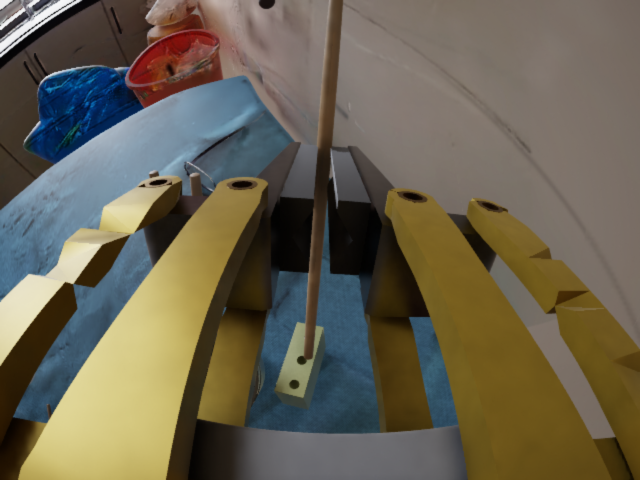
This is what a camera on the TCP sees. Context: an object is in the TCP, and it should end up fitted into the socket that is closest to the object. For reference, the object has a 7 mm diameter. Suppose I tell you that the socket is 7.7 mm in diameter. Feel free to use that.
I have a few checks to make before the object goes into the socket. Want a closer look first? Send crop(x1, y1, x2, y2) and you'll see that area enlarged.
crop(270, 310, 370, 410)
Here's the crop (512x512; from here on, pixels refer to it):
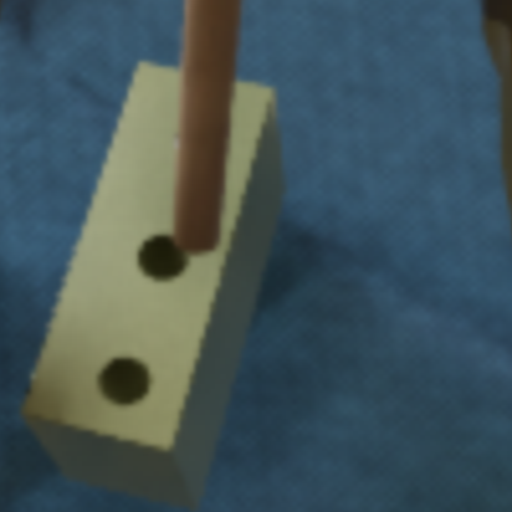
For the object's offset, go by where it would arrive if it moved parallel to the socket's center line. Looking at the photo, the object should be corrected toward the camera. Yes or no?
No
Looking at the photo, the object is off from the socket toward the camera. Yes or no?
Yes
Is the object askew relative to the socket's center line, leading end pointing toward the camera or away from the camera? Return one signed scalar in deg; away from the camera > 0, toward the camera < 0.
-10
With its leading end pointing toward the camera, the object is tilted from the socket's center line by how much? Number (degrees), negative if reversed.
10
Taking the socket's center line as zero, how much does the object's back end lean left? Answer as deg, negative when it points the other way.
-10
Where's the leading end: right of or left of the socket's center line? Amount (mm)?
Right, 5.4 mm
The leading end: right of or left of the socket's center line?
Right
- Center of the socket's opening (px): (163, 257)
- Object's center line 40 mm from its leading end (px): (209, 52)
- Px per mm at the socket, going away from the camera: 6.1
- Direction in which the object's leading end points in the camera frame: [-0.07, 0.84, 0.53]
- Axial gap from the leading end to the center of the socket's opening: 8.7 mm
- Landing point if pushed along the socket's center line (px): (201, 260)
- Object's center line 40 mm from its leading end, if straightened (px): (164, 106)
